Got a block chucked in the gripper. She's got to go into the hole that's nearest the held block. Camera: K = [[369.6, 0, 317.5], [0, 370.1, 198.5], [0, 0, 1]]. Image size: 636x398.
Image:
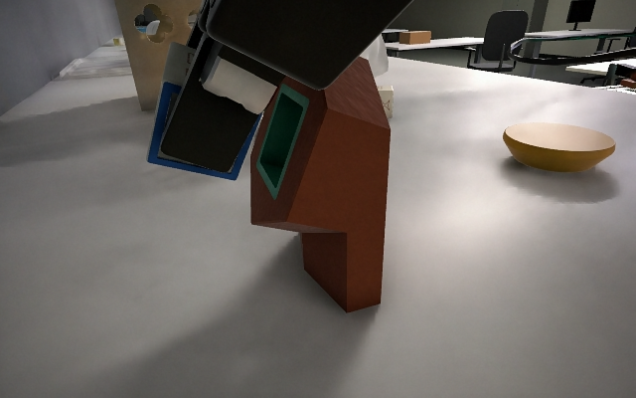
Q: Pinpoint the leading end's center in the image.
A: (247, 125)
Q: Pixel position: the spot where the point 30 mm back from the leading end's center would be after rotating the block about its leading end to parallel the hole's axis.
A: (158, 99)
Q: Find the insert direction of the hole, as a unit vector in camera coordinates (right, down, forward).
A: [0.88, 0.19, 0.43]
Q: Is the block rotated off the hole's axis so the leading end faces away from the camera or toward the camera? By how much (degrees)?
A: 0°
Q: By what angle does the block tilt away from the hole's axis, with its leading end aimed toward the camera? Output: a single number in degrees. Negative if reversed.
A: 0
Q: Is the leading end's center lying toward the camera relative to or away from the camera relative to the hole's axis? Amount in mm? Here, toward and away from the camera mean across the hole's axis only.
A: Toward, 3.3 mm
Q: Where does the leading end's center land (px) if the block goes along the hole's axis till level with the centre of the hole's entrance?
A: (282, 135)
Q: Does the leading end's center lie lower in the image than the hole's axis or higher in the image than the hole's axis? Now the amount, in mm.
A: Higher, 1.3 mm
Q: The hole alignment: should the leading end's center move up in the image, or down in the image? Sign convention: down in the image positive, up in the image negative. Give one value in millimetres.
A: 1.3
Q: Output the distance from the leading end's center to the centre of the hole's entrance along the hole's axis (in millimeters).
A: 13.7 mm
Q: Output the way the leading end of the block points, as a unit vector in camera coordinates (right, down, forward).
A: [0.89, 0.18, 0.43]
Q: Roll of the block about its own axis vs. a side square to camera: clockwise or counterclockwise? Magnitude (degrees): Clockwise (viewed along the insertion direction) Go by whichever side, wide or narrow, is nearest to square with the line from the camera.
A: Clockwise, 29°
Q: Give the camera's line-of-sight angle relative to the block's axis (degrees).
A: 78°
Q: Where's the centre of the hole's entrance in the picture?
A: (278, 137)
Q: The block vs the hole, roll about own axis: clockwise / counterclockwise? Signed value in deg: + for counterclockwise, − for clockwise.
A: -18
